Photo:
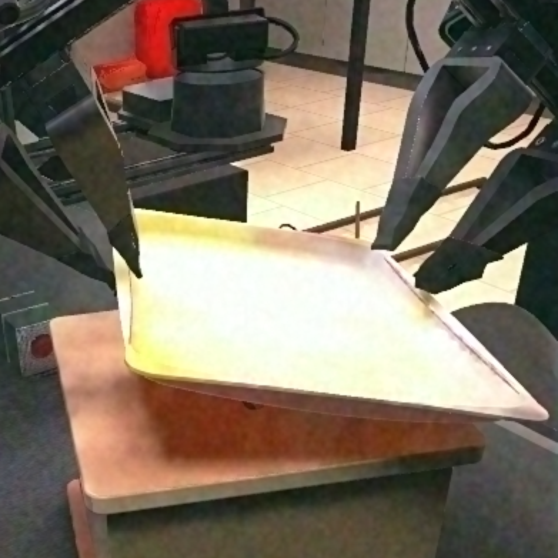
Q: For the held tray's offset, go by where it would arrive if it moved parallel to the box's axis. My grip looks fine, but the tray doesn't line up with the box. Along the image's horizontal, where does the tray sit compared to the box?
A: To the right of it.
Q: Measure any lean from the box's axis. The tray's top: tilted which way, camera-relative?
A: Away from the camera.
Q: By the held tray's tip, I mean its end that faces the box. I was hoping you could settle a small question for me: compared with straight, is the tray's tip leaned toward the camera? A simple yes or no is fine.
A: Yes
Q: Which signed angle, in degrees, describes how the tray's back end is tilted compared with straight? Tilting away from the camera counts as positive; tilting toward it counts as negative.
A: +6.9°
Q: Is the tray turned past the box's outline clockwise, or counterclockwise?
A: clockwise
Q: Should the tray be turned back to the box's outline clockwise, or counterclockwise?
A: counterclockwise
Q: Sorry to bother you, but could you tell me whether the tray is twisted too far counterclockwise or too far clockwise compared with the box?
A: Clockwise
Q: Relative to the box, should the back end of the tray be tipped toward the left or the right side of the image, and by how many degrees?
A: Toward the left side, 10.6 degrees
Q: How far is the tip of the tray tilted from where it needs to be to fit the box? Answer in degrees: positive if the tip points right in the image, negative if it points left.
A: -10.6°
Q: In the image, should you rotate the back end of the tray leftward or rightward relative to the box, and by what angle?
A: Leftward, 10.6°
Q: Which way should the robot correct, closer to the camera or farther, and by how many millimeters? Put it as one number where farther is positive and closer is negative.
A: -14.2 mm
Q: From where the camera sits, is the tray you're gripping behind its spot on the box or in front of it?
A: Behind
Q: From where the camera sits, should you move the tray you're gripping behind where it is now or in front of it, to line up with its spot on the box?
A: In front
